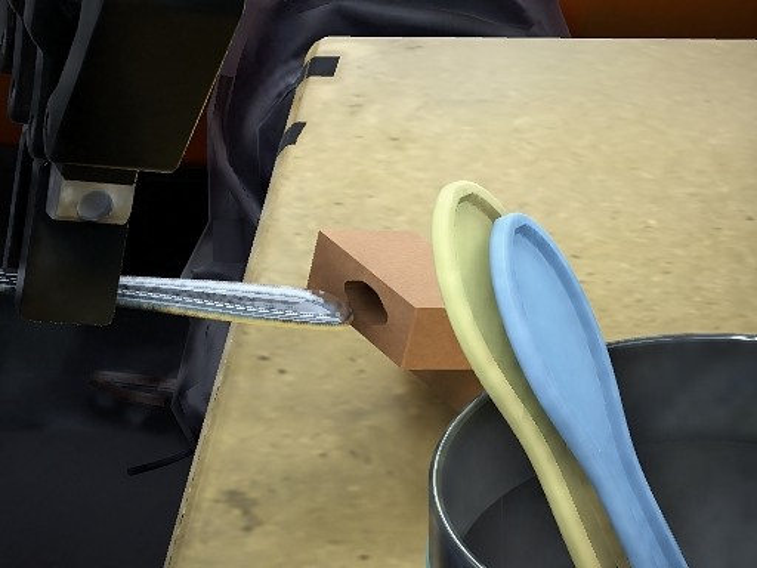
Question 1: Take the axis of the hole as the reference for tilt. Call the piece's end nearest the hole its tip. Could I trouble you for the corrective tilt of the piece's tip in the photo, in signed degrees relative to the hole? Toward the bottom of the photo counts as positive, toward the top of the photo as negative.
-4°
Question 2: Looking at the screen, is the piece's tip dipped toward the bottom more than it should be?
Yes
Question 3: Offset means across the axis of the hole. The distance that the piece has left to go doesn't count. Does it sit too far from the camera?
Yes.
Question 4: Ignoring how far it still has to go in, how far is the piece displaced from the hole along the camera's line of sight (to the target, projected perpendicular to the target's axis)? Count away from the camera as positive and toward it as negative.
+1.2 mm
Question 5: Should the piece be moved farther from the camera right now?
No
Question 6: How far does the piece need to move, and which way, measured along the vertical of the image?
2.4 mm toward the top
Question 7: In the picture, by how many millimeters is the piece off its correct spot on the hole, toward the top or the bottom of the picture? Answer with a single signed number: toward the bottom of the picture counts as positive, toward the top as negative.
+2.4 mm
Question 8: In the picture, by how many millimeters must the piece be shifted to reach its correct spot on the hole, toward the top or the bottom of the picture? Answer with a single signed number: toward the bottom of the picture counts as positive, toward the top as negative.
-2.4 mm
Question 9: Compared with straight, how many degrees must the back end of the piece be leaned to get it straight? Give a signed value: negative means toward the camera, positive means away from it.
-12°
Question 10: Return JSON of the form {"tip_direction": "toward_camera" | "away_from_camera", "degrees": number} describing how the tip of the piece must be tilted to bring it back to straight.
{"tip_direction": "away_from_camera", "degrees": 12}
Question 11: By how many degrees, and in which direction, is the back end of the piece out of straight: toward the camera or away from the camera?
12°, away from the camera
